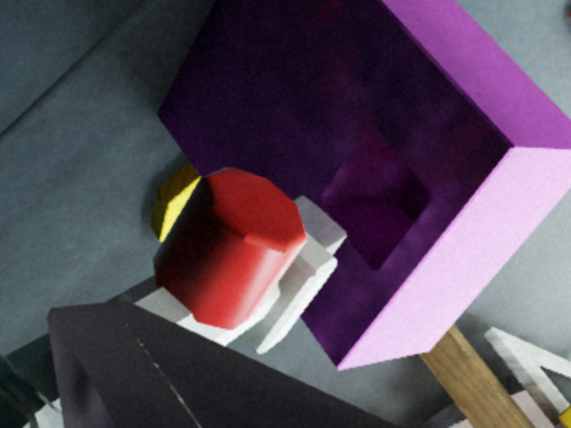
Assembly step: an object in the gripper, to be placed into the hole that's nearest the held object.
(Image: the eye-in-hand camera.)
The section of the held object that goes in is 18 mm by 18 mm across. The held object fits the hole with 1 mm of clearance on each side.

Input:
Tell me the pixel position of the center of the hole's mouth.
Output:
(373, 198)

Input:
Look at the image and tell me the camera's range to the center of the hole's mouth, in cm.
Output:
18.2 cm

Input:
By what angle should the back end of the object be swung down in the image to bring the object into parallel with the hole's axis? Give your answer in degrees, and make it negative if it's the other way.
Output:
-14.4

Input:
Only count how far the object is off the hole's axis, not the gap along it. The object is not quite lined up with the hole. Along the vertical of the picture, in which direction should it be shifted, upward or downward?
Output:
Upward

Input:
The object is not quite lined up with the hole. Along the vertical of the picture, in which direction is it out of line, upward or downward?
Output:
Downward

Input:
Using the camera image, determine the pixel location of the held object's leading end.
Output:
(320, 229)

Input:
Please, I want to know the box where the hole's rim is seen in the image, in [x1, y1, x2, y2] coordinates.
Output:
[318, 122, 434, 274]

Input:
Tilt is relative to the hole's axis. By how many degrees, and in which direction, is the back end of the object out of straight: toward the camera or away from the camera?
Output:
15.7°, toward the camera

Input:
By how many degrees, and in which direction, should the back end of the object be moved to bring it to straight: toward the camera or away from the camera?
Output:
15.7°, away from the camera

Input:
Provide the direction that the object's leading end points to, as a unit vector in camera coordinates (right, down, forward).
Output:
[0.42, -0.35, 0.84]

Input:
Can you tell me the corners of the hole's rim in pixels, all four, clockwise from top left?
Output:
(371, 122), (434, 196), (375, 274), (318, 200)

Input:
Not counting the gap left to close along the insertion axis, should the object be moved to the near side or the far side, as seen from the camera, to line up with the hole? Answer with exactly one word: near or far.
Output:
far

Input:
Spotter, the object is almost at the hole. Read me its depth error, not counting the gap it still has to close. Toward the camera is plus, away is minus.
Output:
+5 mm

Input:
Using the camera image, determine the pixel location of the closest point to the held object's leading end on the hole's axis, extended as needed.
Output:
(296, 200)

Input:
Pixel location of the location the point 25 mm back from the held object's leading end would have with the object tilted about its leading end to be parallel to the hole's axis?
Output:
(204, 234)

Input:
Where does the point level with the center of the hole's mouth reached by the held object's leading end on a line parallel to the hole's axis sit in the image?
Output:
(396, 225)

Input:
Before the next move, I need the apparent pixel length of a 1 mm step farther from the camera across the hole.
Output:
4.1
